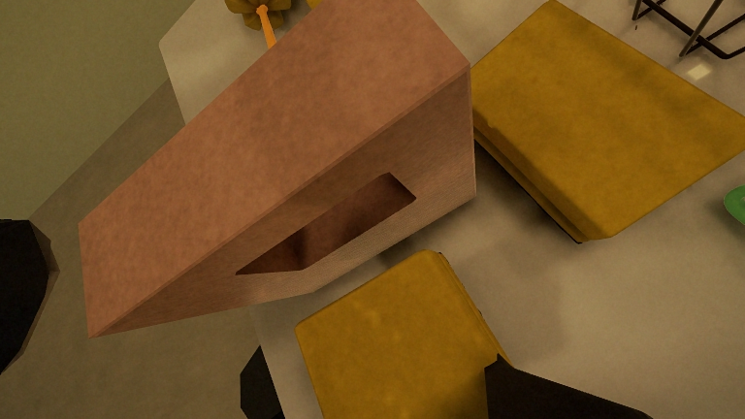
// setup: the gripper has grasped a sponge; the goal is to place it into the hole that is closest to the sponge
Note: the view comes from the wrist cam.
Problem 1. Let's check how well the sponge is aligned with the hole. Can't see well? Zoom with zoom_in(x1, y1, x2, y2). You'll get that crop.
zoom_in(80, 59, 440, 419)
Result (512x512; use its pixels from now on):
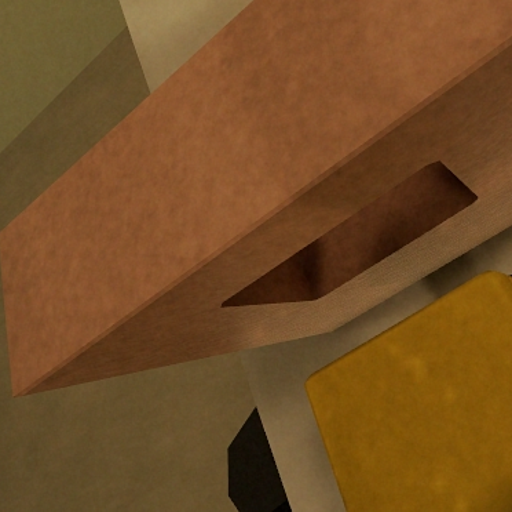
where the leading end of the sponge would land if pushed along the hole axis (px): (387, 259)

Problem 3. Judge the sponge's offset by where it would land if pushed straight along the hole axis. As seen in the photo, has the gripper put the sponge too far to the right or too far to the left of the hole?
It has put it too far to the right.

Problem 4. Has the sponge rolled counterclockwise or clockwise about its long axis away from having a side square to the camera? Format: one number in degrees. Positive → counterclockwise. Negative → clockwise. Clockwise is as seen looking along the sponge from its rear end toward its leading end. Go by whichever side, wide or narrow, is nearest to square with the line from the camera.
21.3
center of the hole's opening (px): (362, 247)
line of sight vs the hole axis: 71.8°
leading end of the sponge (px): (416, 321)
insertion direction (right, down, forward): [-0.44, -0.84, 0.33]
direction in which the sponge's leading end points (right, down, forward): [-0.44, -0.81, 0.38]

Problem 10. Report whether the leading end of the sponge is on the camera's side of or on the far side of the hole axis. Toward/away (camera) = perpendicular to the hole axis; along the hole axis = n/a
far side

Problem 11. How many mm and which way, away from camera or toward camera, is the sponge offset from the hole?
23.2 mm away from the camera.
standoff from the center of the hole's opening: 22.1 mm
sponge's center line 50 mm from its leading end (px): (501, 498)

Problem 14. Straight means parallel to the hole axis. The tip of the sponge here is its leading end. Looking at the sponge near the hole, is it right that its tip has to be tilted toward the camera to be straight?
Yes
